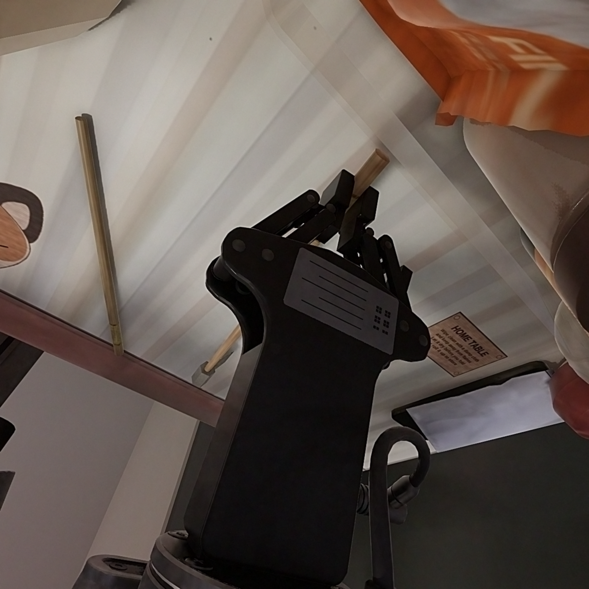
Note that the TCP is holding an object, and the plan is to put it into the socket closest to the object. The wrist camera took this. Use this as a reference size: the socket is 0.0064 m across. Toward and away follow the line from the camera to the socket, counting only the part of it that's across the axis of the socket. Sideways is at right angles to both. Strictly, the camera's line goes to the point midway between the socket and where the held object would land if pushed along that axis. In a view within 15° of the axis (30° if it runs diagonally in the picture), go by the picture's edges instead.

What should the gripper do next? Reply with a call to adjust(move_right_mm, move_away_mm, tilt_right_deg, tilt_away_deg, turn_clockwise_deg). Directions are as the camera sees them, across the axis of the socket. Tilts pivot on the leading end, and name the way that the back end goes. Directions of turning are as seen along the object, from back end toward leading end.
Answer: adjust(0.1, 1.5, 0, 4, 0)
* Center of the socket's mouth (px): (207, 368)
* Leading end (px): (207, 368)
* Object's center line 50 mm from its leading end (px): (226, 345)
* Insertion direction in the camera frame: [-0.52, 0.58, 0.63]
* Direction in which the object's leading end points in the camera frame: [-0.49, 0.54, 0.68]
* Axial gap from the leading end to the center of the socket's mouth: 1 mm
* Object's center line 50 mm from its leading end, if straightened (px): (228, 342)
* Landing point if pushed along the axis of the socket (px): (206, 369)
